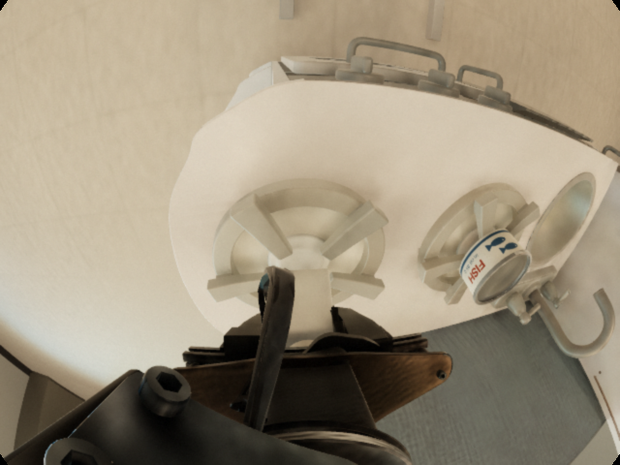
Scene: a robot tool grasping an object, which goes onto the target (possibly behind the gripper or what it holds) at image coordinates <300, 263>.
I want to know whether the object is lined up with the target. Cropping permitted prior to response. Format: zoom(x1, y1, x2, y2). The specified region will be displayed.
zoom(180, 190, 400, 410)
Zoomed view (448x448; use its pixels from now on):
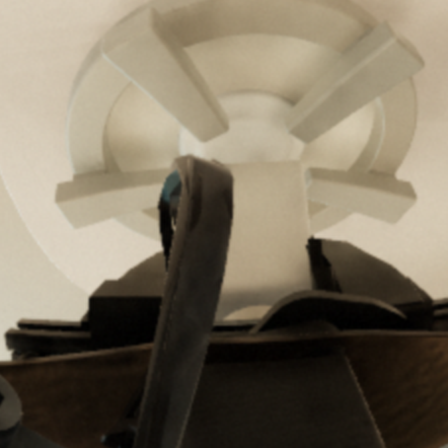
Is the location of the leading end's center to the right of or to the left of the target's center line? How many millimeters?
1.9 mm left
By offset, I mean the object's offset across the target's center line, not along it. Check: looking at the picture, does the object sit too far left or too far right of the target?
Too far left
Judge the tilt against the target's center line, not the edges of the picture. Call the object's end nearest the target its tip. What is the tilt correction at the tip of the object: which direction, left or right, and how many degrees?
Left, 2°
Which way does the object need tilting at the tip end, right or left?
Left
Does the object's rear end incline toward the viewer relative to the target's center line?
yes
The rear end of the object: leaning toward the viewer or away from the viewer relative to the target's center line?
toward
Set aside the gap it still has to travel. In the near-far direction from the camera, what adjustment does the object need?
Move it nearer the camera.
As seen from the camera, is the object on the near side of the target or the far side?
far
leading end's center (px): [249, 209]
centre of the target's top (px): [245, 150]
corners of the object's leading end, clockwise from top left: [191, 163], [302, 159], [301, 249], [199, 254]
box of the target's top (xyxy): [198, 115, 292, 182]
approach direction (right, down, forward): [-0.13, -0.63, 0.76]
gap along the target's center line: 23.5 mm
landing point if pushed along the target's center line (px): [241, 159]
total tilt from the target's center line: 22°
